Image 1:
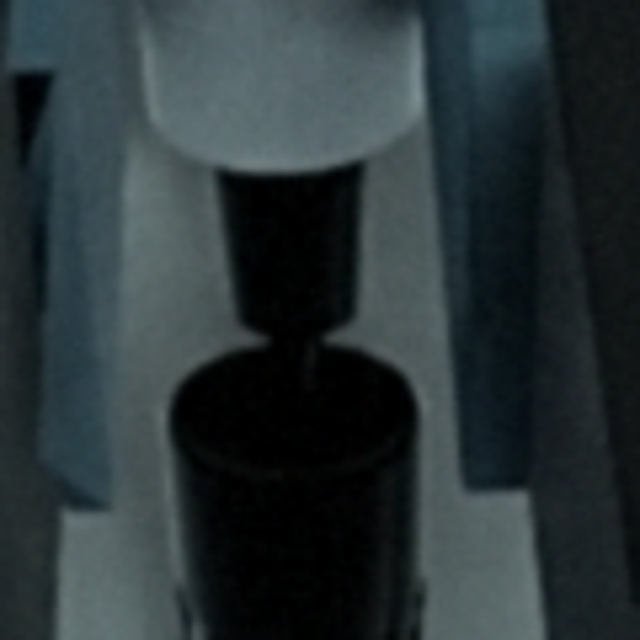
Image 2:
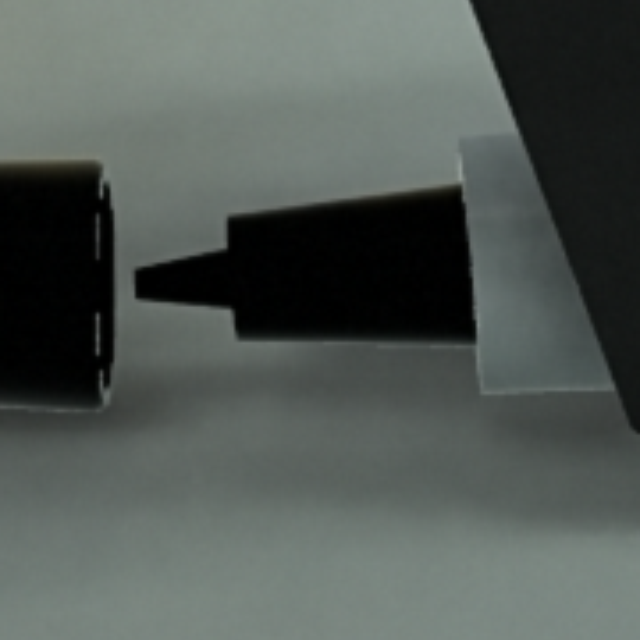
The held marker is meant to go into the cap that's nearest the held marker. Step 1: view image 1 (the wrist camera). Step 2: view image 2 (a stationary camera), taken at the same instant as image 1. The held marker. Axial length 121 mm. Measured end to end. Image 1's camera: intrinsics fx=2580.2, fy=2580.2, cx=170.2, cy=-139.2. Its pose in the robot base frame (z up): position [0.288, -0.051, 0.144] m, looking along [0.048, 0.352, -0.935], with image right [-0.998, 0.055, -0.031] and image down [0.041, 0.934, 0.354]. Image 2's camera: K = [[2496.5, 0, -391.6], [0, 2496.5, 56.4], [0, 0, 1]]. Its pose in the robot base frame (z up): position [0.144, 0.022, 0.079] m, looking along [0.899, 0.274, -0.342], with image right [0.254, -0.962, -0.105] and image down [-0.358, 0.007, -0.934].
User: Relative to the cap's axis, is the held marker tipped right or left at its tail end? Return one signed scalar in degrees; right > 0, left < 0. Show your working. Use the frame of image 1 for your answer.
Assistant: Leading end at (299, 382)
20 mm back along its center line: (284, 98)
If it were straight, that would be at (286, 84)
The difference has a component of 2.5 px left
At about 17.39 px/mm, that's 2.5 / 17.39 = 0.1 mm
Its tail end leans asin(0.1 / 20) = 0° that way
Final answer: 0

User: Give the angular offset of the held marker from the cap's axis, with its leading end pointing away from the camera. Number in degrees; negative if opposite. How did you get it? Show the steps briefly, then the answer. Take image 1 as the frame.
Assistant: If it were straight, the held marker would be seen about 58° from end-on
It's seen about 53° from end-on
Its tail end leans 58 - 53 = 5° toward the camera, so its leading end points away from the camera
Final answer: 5
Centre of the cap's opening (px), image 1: (293, 406)
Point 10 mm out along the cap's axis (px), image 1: (286, 262)
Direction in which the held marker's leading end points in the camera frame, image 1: [0.06, 0.90, 0.43]
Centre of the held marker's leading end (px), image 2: (135, 284)
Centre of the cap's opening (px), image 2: (106, 284)
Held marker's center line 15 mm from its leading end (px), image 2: (383, 269)
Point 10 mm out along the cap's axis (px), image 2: (269, 287)
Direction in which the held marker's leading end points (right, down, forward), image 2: [-0.95, 0.09, 0.30]
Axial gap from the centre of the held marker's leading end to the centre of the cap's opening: 1.9 mm
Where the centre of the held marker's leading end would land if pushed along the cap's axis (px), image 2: (105, 284)
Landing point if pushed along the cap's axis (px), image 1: (300, 409)

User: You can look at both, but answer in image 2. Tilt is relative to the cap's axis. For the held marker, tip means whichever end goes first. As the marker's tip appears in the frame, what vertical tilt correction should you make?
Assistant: Tip tilted up

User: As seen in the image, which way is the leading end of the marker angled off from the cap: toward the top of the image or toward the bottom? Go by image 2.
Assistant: bottom

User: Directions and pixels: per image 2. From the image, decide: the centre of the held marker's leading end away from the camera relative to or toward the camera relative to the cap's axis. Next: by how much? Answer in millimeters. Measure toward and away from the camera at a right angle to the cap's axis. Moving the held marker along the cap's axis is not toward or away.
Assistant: 0.5 mm toward
